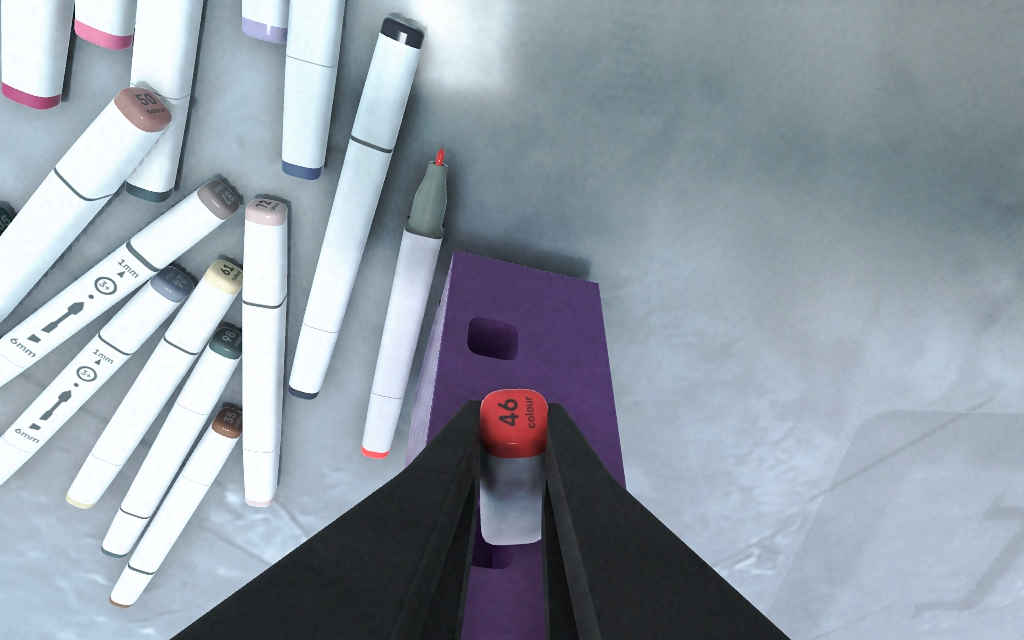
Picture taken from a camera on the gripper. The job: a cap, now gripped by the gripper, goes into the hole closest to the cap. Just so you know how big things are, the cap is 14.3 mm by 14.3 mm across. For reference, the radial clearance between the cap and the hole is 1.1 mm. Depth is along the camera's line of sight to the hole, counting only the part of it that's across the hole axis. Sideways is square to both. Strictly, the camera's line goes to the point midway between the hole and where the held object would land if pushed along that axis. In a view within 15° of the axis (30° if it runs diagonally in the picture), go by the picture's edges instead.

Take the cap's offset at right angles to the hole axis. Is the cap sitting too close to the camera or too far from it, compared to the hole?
Too far
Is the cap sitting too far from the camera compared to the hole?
Yes
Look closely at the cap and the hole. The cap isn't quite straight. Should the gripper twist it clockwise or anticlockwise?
clockwise
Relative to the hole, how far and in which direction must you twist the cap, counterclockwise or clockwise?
Twist it 5° clockwise.
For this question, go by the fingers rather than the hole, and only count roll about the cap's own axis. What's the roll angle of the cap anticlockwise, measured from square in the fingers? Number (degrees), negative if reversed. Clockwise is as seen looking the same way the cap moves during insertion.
6
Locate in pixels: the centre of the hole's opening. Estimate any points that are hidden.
(482, 532)
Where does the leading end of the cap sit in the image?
(511, 514)
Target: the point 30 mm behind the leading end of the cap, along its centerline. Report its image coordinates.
(514, 436)
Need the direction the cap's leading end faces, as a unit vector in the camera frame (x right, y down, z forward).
[-0.02, 0.73, 0.68]
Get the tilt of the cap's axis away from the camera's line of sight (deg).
29°
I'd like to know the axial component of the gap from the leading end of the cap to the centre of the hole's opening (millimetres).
10.4 mm
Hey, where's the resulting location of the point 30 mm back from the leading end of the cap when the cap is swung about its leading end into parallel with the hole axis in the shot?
(553, 445)
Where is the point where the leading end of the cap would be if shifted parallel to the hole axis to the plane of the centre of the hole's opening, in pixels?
(500, 534)
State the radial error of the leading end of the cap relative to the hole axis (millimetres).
4.5 mm
